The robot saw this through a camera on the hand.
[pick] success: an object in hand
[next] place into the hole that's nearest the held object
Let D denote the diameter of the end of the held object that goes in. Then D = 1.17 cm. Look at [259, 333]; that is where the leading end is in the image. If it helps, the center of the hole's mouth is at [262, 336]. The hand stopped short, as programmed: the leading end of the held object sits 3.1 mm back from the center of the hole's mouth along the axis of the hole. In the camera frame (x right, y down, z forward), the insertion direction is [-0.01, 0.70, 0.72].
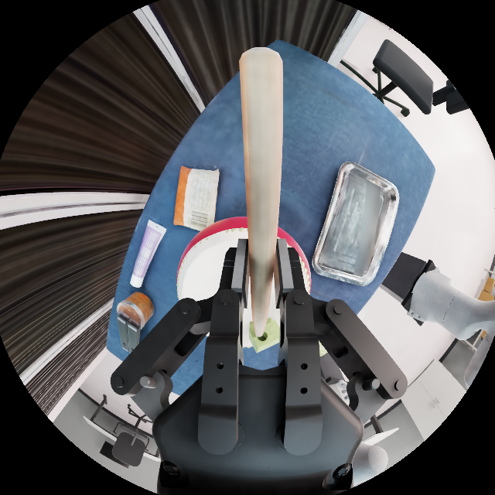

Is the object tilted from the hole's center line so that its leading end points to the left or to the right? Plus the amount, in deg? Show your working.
Leading end at [259, 333]
50 mm back along its center line: [259, 316]
If it were straight, that would be at [262, 318]
The difference has a component of 3.4 px to the left
At about 1.05 px/mm, that's 3.4 / 1.05 = 3.2 mm
Its back end leans asin(3.2 / 50) = 4° that way, so its leading end points to the right
Final answer: right, 4°
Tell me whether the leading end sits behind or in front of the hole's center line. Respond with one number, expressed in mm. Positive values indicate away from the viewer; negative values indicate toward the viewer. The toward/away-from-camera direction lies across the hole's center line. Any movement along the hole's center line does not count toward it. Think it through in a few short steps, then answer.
Leading end at [259, 333], hole at [262, 336]
Gap along the axis ≈ 3.1 mm
Pushed straight in, it lands at [258, 334]
Its miss has a component of 1.0 px away from the viewer
Scale that way ≈ 0.77 px/mm
Offset = 1.0 / 0.77 = 1.3 mm
Final answer: 1.3
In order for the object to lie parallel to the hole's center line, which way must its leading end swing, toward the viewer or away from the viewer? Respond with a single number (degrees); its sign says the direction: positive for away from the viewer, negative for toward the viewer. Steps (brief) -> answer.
Leading end at [259, 333]
50 mm back along its center line: [259, 316]
If it were straight, that would be at [262, 318]
The difference has a component of 1.6 px away from the viewer
At about 0.95 px/mm, that's 1.6 / 0.95 = 1.7 mm
Its back end leans asin(1.7 / 50) = 2° that way, so its leading end points toward the viewer
Final answer: 2
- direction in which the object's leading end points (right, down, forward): [0.04, 0.73, 0.68]
